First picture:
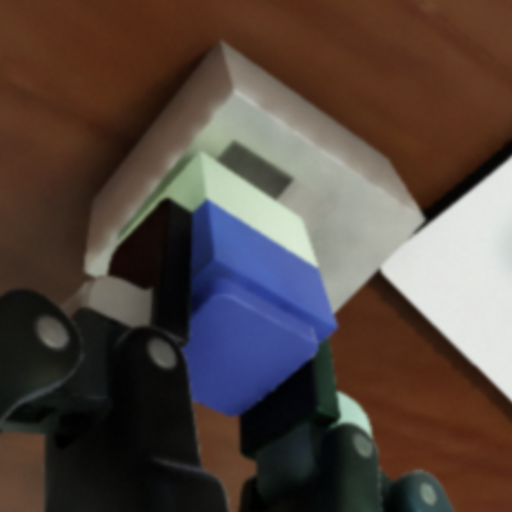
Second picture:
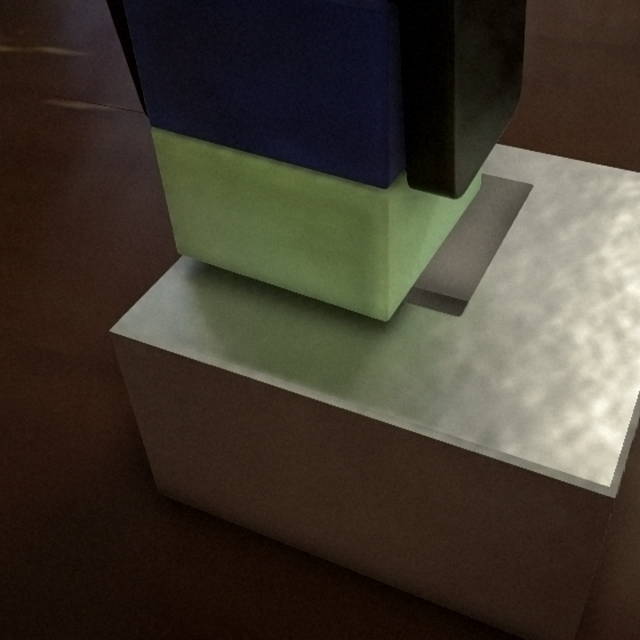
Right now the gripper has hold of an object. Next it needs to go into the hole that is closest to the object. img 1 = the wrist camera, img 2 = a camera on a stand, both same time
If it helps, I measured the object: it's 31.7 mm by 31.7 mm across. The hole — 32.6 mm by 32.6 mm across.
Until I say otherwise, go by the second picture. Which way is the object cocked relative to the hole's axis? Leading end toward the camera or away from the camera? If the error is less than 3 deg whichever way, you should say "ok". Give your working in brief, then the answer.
If it were straight, the object would be seen about 55° from end-on
It's seen about 53° from end-on
Its back end leans 55 - 53 = 2° toward the camera, so its leading end points away from the camera
Final answer: ok

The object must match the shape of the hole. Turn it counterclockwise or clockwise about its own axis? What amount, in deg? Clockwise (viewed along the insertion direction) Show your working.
Across its leading end, its midline runs from (239, 193) to (438, 250)
Matched to the hole, that would run from (237, 195) to (439, 248)
So it's rolled about 2° clockwise
Final answer: Counterclockwise, 2 deg

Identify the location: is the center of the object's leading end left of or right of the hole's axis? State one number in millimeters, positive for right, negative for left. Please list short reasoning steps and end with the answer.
Leading end at (334, 220), hole at (392, 218)
Gap along the axis ≈ 1.7 mm
Pushed straight in, it lands at (335, 230)
Its miss has a component of 57.5 px left
Scale that way ≈ 6.96 px/mm
Offset = 57.5 / 6.96 = 8.3 mm
Final answer: -8.3

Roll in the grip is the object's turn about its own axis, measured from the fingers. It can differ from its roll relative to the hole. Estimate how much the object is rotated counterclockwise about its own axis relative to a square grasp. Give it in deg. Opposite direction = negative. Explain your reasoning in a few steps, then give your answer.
Across its leading end, its midline runs from (239, 193) to (438, 250)
Square in the fingers, that would run from (240, 192) to (437, 251)
So it's rolled about 0°
Final answer: 0

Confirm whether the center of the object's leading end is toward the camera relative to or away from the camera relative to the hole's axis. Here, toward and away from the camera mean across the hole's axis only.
Toward

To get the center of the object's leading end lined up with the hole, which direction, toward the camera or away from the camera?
Away
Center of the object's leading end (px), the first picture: (210, 230)
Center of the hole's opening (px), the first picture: (245, 222)
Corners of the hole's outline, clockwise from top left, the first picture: (233, 139), (337, 206), (254, 293), (151, 236)
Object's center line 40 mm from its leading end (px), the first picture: (226, 347)
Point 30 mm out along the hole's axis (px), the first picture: (262, 300)
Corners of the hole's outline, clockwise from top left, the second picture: (340, 142), (534, 184), (460, 317), (237, 255)
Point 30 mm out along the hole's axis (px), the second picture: (391, 14)
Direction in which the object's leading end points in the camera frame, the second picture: [0.03, 0.72, 0.69]
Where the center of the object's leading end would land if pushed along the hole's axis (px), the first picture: (209, 226)

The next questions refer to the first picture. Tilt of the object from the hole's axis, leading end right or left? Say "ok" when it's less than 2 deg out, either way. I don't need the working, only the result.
ok

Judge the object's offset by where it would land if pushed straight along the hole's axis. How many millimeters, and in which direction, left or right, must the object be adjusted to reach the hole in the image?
8.6 mm, right
